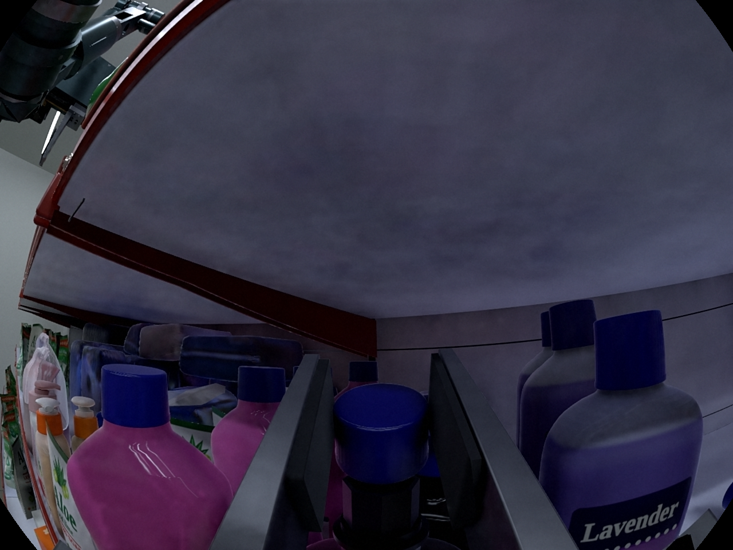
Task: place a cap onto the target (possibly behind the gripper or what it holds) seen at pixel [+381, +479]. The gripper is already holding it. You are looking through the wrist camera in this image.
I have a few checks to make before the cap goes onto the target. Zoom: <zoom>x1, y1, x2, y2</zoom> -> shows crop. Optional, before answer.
<zoom>320, 350, 470, 500</zoom>
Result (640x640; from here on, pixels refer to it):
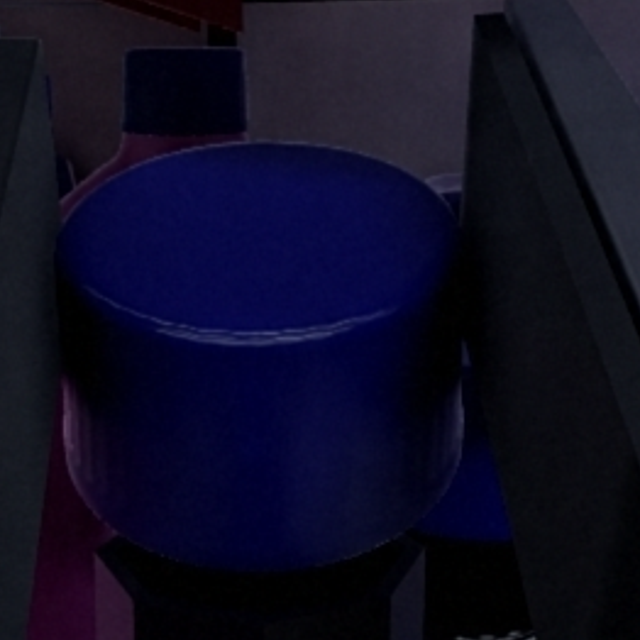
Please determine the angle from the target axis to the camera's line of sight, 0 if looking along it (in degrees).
66°
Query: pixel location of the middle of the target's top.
[260, 552]
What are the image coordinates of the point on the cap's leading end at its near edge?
[265, 574]
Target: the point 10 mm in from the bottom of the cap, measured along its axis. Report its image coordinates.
[261, 333]
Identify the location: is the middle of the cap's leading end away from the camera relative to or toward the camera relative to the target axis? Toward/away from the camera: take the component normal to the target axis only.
Away
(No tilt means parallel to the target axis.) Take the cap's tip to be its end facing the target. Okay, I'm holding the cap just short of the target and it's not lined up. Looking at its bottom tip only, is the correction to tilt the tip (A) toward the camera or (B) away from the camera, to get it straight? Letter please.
A
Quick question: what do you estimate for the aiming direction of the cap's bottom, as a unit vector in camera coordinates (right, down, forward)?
[0.04, 0.99, 0.10]
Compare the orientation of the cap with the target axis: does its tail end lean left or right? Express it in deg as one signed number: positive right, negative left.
-1
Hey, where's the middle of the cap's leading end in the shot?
[263, 439]
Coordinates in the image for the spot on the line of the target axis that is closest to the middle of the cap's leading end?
[260, 458]
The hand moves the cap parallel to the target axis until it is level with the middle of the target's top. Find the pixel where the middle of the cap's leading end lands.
[263, 529]
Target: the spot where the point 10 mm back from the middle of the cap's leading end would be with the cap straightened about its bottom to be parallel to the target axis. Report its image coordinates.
[263, 311]
